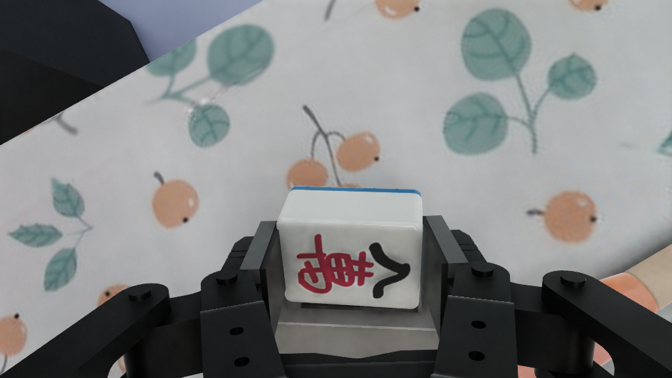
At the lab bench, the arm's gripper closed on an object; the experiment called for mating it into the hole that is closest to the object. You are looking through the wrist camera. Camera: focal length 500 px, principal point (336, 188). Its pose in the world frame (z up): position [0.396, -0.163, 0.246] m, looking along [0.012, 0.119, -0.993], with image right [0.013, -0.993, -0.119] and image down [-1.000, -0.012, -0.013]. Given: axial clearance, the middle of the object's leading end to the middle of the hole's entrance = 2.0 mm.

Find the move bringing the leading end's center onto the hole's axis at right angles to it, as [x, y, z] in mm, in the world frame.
[0.8, -0.2, -1.4]
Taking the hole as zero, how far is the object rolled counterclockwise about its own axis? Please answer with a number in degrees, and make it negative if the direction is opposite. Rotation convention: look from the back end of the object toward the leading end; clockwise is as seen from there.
-1
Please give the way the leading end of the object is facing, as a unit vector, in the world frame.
[-0.86, 0.01, -0.51]
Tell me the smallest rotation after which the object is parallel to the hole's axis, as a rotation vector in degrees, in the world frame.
[0, 1, 0]
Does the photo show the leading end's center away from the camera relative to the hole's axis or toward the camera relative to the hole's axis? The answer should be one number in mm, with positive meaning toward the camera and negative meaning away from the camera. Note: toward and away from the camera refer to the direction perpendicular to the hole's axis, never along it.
+1.5
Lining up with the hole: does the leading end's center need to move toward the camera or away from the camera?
away
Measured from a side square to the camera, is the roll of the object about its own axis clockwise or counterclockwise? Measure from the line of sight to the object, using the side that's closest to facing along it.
clockwise
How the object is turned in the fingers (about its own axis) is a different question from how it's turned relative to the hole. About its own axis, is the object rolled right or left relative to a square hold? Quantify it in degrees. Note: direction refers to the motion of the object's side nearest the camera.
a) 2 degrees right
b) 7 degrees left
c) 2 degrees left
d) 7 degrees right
b
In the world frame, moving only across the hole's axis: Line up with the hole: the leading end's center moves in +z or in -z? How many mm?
-z, 1.4 mm
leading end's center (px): (353, 285)
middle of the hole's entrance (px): (355, 286)
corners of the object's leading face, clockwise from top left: (298, 262), (417, 268), (417, 311), (285, 303)
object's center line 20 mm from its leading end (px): (352, 236)
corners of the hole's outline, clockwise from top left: (297, 264), (419, 268), (422, 312), (284, 307)
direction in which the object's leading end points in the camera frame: [0.04, 0.87, 0.49]
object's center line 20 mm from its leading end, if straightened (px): (351, 235)
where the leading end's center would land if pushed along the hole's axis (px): (354, 289)
